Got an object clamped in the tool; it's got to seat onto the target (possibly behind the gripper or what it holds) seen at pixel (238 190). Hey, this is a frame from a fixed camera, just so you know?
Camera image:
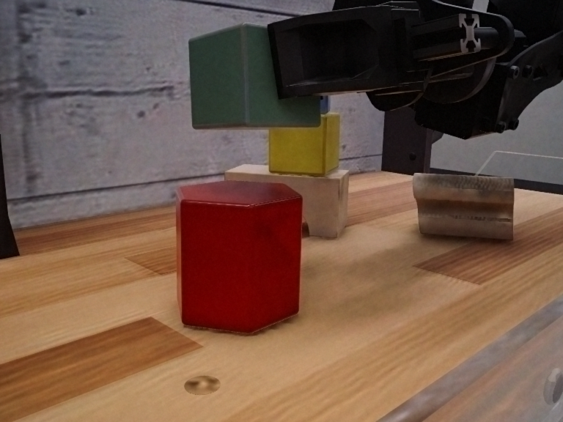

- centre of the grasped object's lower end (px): (255, 128)
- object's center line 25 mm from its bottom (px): (254, 46)
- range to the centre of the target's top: 17.5 cm
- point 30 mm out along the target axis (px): (238, 94)
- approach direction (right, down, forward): [-0.02, 0.97, 0.22]
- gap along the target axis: 19.8 mm
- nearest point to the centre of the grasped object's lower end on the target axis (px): (238, 128)
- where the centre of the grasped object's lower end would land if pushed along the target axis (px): (255, 191)
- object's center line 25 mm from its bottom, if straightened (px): (256, 45)

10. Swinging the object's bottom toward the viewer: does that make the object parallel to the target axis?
no

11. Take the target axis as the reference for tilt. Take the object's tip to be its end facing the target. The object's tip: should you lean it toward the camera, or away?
away
